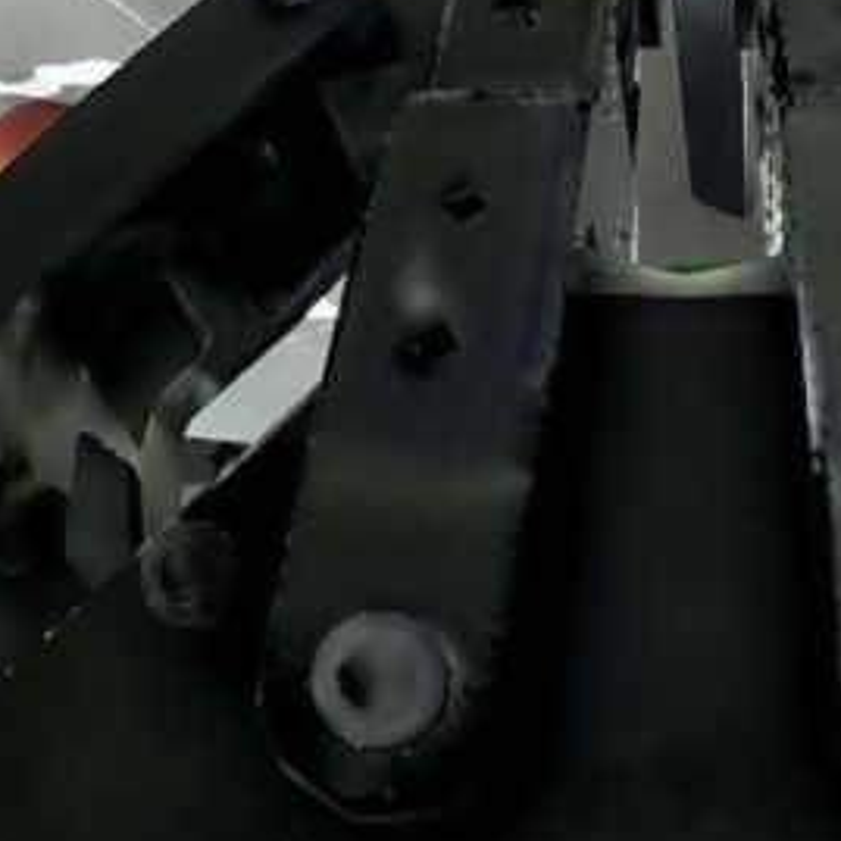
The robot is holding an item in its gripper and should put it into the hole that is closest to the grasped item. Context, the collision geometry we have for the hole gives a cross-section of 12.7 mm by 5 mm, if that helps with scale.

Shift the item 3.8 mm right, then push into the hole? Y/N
No. That move goes the wrong way. Swing the item's back end 5° toward the camera, pivoting on its leading end. Roll it 29° counterclockwise, as seen from its back end. Move the item 3.8 mm left. Then slide it straight in.

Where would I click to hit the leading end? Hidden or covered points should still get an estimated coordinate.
(723, 204)

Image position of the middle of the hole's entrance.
(703, 277)

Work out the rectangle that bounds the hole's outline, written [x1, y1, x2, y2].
[670, 265, 736, 289]

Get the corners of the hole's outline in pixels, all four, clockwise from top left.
(670, 267), (735, 265), (736, 287), (670, 289)

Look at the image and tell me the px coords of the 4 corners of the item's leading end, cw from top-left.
(699, 186), (755, 209), (747, 222), (690, 199)

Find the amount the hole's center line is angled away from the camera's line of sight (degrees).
27°

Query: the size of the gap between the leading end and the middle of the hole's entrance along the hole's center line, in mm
27.8 mm

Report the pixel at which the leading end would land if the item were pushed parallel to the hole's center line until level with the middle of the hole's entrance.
(722, 278)

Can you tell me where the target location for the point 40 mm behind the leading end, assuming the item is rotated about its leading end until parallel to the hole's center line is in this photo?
(722, 58)

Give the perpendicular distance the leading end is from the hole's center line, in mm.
3.8 mm
